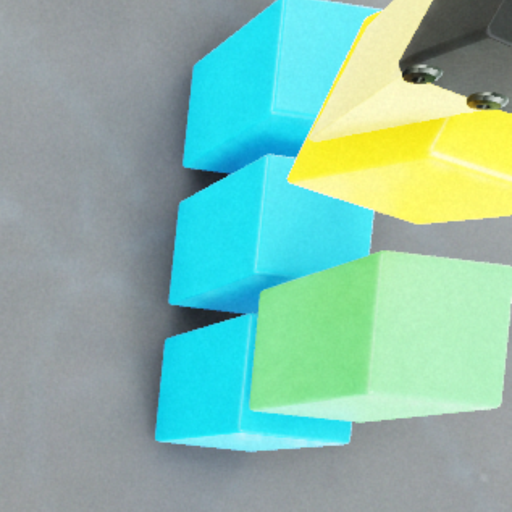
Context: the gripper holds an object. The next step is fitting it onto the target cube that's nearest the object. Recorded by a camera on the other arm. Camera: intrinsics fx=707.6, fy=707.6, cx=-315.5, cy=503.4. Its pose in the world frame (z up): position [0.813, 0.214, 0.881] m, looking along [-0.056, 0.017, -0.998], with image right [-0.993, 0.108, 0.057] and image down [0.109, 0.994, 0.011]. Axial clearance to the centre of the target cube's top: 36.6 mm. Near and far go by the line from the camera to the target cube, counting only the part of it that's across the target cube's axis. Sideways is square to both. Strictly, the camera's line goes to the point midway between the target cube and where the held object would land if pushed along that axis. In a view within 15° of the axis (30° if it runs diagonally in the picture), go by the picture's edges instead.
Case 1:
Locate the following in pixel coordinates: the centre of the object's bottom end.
(391, 124)
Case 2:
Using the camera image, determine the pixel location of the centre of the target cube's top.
(318, 219)
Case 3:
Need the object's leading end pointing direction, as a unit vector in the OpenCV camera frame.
[0.02, -0.29, 0.96]
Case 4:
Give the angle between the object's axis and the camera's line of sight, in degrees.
41 degrees
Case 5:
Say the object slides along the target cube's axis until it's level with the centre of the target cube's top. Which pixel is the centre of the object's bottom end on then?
(234, 202)
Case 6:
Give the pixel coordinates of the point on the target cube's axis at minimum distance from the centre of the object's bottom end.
(495, 147)
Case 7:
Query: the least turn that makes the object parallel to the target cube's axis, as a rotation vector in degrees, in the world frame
[16, -6, 0]
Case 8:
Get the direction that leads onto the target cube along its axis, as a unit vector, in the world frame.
[0.00, 0.00, -1.00]
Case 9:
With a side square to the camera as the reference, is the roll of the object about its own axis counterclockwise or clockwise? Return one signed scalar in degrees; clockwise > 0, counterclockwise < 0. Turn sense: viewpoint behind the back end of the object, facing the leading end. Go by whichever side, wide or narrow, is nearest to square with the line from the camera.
29
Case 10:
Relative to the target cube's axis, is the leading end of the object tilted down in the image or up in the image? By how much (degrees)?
Up, 13 degrees
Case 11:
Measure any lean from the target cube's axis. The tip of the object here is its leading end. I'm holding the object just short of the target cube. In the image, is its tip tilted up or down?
Up
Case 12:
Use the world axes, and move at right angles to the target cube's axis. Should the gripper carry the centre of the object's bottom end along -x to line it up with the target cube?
Yes
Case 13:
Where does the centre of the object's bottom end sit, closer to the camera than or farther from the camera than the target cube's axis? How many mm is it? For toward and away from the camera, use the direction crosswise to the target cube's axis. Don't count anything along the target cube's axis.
Closer, 18.3 mm
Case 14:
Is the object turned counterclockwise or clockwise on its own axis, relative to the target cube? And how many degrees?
Clockwise, 10 degrees
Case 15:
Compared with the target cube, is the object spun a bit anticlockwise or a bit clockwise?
clockwise
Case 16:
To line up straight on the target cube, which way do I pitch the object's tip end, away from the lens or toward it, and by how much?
Toward the lens, 11°
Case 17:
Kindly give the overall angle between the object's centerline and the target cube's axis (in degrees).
17 degrees
